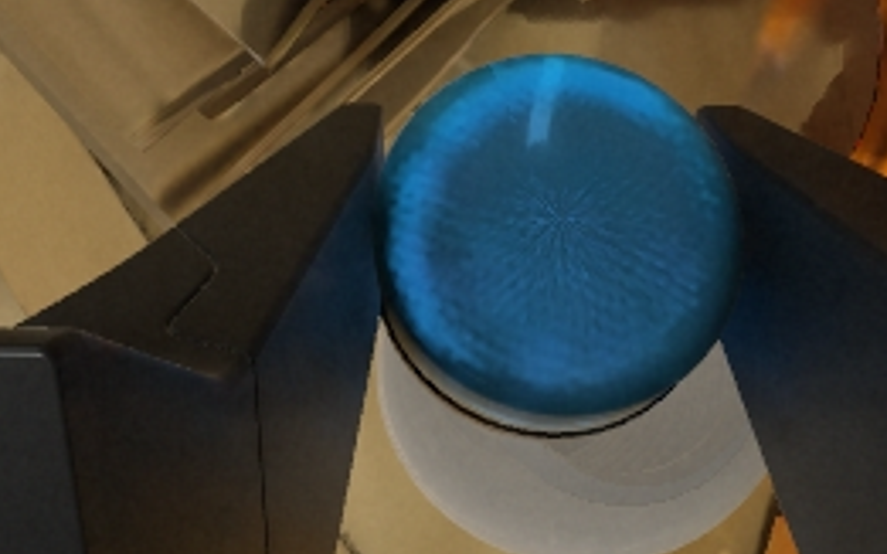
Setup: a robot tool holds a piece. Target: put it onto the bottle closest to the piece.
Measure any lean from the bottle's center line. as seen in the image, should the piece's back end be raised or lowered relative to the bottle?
it should be lowered.
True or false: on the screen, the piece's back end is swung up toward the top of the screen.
True
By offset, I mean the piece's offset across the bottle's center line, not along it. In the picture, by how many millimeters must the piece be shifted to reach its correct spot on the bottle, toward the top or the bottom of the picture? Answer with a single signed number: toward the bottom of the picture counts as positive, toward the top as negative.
+9 mm
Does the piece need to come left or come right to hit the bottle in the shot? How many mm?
Right, 11 mm
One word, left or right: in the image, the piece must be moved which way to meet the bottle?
right
